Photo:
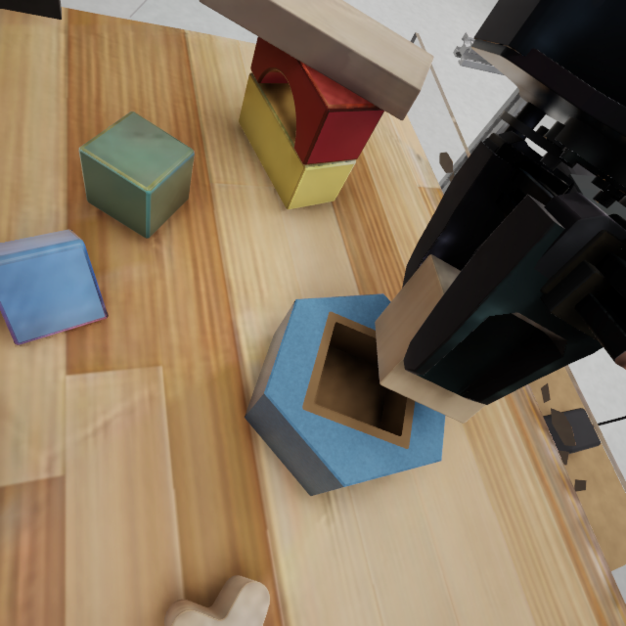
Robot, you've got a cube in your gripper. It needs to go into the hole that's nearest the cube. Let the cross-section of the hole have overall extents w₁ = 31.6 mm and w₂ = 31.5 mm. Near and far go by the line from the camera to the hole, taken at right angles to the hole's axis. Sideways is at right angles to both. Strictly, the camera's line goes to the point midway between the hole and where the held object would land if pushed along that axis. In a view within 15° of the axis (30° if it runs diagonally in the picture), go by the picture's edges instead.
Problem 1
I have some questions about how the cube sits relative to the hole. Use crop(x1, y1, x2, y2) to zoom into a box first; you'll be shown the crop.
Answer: crop(250, 220, 540, 510)
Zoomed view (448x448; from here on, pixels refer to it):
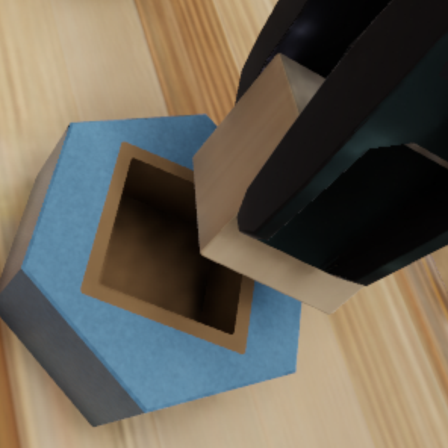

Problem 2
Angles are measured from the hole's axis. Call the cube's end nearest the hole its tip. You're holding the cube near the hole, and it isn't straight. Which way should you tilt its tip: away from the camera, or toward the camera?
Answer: away

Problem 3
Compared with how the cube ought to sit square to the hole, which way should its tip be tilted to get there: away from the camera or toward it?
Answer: Away from the camera

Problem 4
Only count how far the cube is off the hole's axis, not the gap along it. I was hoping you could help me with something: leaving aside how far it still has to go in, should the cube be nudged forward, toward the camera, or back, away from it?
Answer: forward

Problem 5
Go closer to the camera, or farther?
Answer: Closer.

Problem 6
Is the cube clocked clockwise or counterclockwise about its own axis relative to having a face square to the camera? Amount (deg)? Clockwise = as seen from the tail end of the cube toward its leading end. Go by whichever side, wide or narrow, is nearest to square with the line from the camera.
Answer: Counterclockwise, 33 deg

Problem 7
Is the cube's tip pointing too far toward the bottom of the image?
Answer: Yes

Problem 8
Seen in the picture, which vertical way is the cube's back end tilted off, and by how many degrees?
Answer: Up, 11°

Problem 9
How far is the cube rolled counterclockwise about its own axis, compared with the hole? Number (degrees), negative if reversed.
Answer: 0
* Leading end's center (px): (256, 232)
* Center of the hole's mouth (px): (180, 242)
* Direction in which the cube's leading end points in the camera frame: [-0.48, 0.70, 0.53]
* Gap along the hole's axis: 16.8 mm
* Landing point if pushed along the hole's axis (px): (215, 257)
